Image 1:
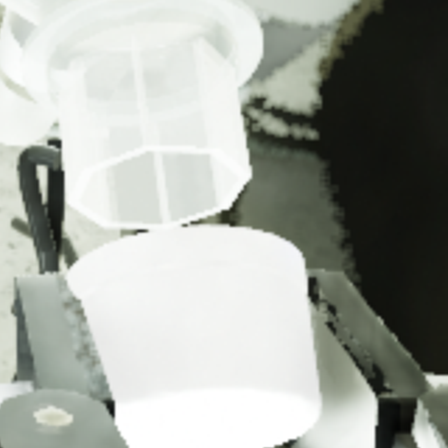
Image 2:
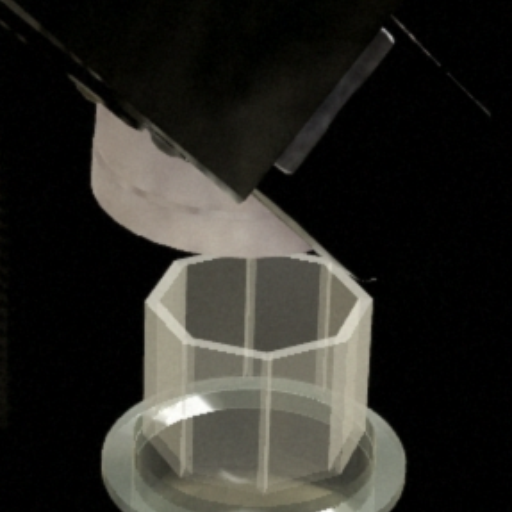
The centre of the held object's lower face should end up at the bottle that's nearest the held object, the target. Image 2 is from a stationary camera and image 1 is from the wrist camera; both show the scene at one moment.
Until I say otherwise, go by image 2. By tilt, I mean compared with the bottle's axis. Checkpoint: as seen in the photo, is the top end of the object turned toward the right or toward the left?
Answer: right
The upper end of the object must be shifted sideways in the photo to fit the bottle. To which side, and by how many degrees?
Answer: Left, 2.0°
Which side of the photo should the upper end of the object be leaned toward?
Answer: The left.
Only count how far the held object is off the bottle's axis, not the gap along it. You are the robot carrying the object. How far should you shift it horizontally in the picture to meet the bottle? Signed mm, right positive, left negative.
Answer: +3 mm
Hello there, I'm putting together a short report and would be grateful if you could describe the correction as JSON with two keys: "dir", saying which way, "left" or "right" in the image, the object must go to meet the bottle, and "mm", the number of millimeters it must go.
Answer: {"dir": "right", "mm": 3}
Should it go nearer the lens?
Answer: No
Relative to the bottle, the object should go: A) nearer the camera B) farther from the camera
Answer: B
